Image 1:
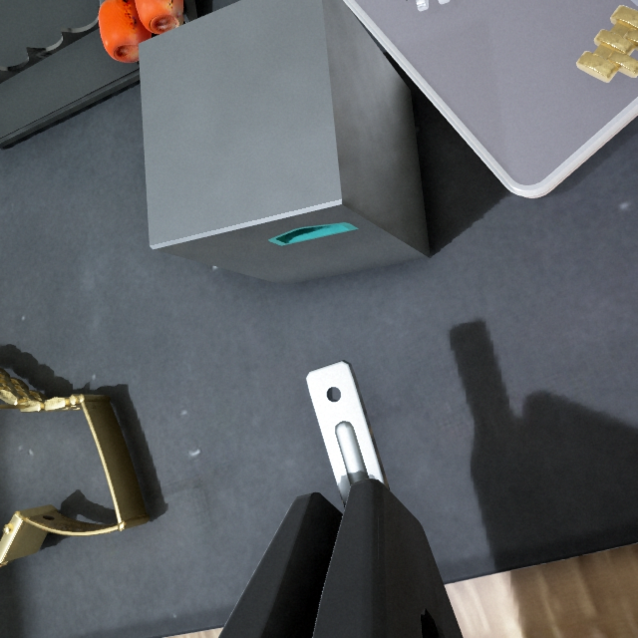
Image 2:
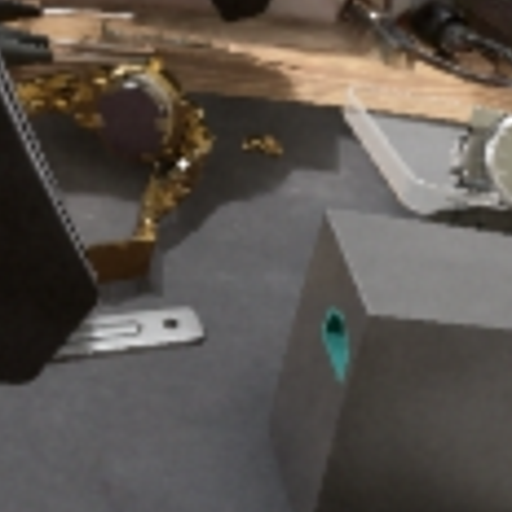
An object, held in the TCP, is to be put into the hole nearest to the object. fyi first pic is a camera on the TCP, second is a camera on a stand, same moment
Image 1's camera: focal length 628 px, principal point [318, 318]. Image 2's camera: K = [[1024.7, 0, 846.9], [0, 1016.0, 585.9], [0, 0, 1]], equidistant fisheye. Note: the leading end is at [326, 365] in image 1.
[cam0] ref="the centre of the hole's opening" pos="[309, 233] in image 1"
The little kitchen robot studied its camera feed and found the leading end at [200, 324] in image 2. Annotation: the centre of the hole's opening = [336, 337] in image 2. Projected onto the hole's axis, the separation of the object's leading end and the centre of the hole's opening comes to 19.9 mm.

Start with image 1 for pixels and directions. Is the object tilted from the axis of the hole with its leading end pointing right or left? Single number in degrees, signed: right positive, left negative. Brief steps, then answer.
Leading end at [326, 365]
10 mm back along its center line: [347, 434]
If it were straight, that would be at [333, 437]
The difference has a component of 14.2 px right
At about 7.21 px/mm, that's 14.2 / 7.21 = 2.0 mm
Its tail end leans asin(2.0 / 10) = 12° that way, so its leading end points left
=> -12

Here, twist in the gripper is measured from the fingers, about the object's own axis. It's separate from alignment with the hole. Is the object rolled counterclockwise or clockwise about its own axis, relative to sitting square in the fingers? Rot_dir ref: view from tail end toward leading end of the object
clockwise

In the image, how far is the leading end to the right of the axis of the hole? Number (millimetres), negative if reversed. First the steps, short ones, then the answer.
Leading end at [326, 365], hole at [309, 233]
Gap along the axis ≈ 19.9 mm
Pushed straight in, it lands at [313, 229]
Its miss has a component of 5.1 px right
Scale that way ≈ 6.81 px/mm
Offset = 5.1 / 6.81 = 0.7 mm
=> 0.7

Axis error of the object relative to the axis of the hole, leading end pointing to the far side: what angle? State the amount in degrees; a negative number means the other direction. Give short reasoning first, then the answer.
If it were straight, the object would be seen about 86° from end-on
It's seen about 85° from end-on
Its tail end leans 86 - 85 = 1° to the near side, so its leading end points to the far side
=> 1

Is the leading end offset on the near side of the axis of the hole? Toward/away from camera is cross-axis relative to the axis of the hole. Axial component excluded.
yes

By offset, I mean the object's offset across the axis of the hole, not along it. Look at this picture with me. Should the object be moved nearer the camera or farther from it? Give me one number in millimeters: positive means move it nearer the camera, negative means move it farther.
-1.8 mm
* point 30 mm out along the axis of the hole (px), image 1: [327, 437]
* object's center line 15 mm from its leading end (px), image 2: [90, 337]
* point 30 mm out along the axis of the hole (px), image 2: [123, 324]
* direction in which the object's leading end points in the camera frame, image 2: [0.60, -0.21, 0.77]
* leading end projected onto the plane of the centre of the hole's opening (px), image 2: [341, 334]

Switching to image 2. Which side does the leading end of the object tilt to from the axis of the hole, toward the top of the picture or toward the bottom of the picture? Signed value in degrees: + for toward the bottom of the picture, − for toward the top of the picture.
-9

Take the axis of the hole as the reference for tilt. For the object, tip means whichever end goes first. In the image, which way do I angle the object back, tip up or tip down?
Tip down
